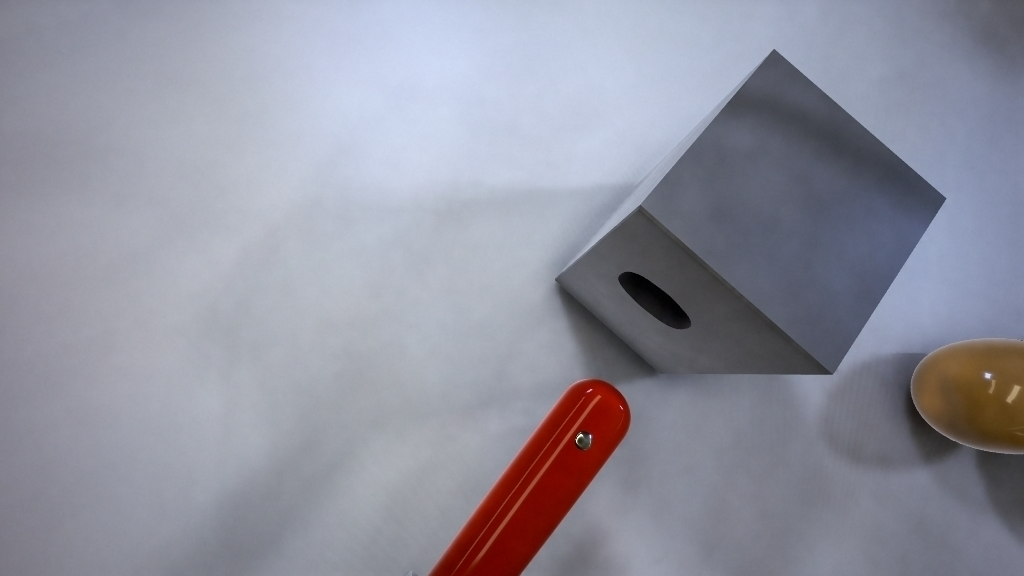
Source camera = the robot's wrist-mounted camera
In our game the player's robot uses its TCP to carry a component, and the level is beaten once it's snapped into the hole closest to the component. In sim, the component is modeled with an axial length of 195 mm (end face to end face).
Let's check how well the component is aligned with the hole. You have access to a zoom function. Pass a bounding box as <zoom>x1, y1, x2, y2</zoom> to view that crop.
<zoom>350, 166, 760, 576</zoom>
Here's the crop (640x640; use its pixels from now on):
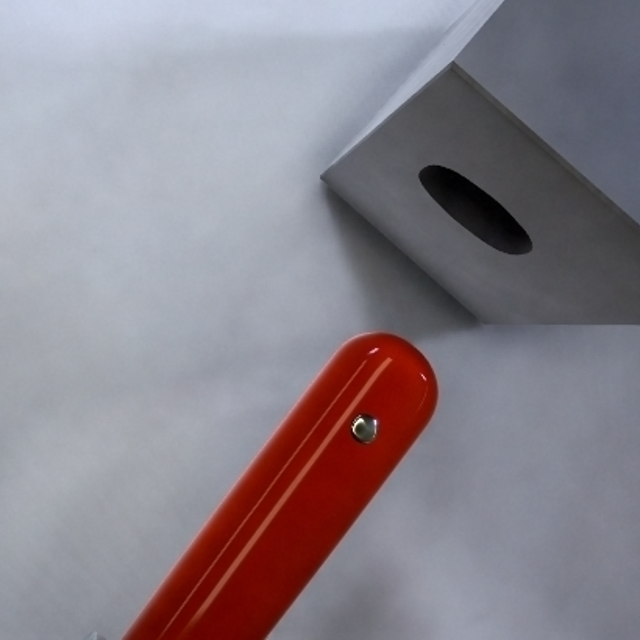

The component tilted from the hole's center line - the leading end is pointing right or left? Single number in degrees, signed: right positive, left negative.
-1

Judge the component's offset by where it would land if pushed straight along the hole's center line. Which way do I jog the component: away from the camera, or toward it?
away

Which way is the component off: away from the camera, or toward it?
toward

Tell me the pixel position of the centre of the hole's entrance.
(473, 210)

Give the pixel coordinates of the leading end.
(412, 346)

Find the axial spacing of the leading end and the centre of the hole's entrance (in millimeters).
28.7 mm

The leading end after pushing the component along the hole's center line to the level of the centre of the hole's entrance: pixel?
(507, 224)

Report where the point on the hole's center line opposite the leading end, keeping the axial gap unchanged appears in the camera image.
(381, 326)

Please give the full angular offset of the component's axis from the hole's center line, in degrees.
1 degree
